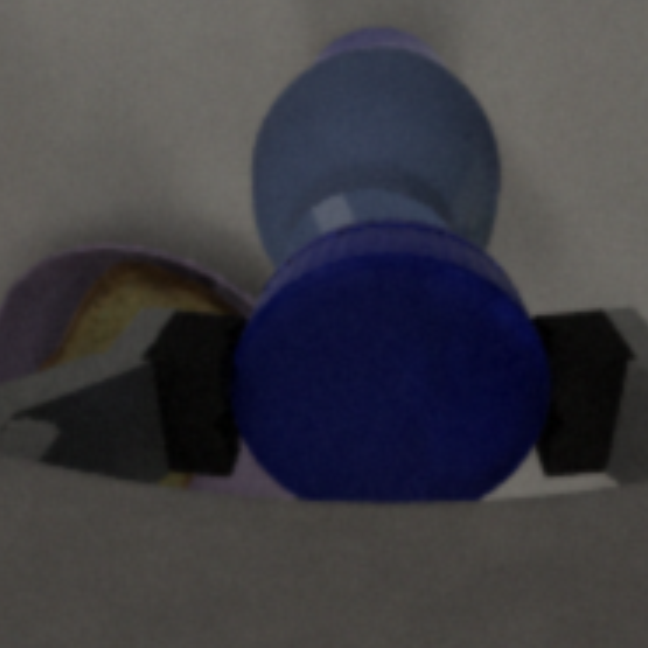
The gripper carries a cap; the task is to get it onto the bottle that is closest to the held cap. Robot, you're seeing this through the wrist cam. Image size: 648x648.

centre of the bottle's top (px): (374, 273)
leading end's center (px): (389, 349)
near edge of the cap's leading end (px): (388, 216)
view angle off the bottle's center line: 24 degrees
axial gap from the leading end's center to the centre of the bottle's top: 3.20 cm
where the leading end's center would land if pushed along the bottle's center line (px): (386, 264)
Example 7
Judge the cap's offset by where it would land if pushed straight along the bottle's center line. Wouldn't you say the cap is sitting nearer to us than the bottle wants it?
Yes
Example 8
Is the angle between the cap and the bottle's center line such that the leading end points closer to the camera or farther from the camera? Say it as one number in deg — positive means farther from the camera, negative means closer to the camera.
8
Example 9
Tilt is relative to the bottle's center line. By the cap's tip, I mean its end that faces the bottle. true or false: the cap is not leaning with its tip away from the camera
false
